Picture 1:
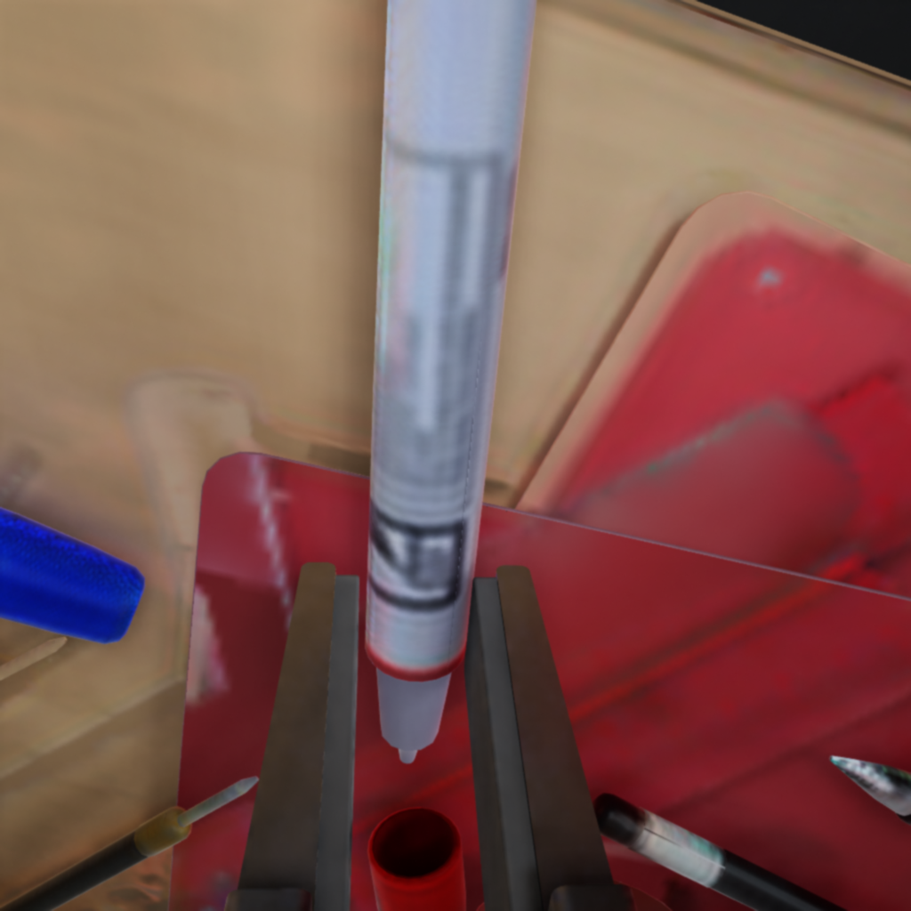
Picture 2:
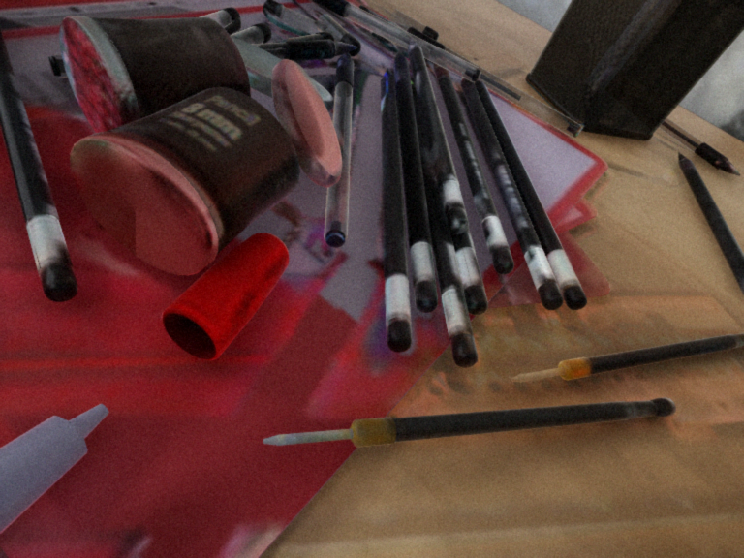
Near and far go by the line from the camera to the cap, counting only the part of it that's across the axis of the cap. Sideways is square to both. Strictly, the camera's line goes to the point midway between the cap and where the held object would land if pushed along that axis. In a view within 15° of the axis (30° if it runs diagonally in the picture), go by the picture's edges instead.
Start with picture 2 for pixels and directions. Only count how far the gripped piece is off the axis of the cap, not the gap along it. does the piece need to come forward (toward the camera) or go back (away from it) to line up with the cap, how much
back, 2.3 mm
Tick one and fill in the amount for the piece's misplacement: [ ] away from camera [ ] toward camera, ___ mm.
Toward camera, 2.3 mm
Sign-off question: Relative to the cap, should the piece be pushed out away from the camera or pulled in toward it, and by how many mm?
Out away from the camera, 2.3 mm
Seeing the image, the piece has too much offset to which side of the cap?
The left
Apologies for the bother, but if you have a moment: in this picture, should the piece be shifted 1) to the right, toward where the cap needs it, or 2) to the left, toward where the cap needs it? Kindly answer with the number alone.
1
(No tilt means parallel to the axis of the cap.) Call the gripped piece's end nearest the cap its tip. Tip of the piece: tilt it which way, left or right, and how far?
9° to the left
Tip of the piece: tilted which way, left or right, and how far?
9° to the right
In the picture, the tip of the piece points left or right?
right
